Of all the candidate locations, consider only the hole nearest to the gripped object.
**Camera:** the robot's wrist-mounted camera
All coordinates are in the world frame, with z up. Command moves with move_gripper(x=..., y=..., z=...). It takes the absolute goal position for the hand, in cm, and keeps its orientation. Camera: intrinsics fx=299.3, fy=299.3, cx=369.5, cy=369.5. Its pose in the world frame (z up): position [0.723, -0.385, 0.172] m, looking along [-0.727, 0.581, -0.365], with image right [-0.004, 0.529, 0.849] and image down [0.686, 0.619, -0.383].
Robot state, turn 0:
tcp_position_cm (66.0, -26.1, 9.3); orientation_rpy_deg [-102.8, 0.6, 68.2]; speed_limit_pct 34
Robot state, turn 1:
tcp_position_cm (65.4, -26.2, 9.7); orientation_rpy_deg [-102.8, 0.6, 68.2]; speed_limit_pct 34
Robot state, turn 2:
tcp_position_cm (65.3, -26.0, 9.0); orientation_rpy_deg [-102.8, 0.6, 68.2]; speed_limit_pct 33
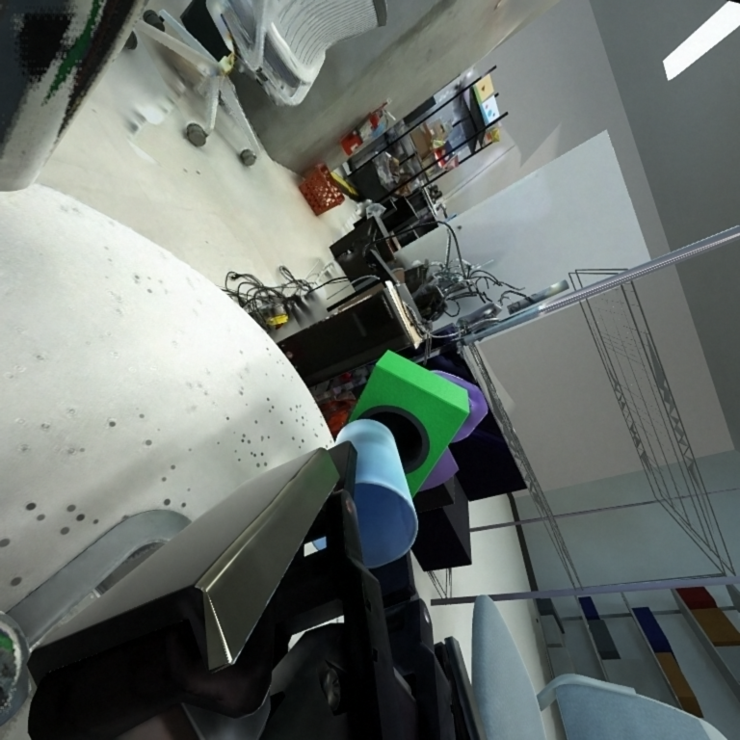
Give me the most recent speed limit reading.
33%

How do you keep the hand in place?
move_gripper(x=65.3, y=-26.0, z=9.0)
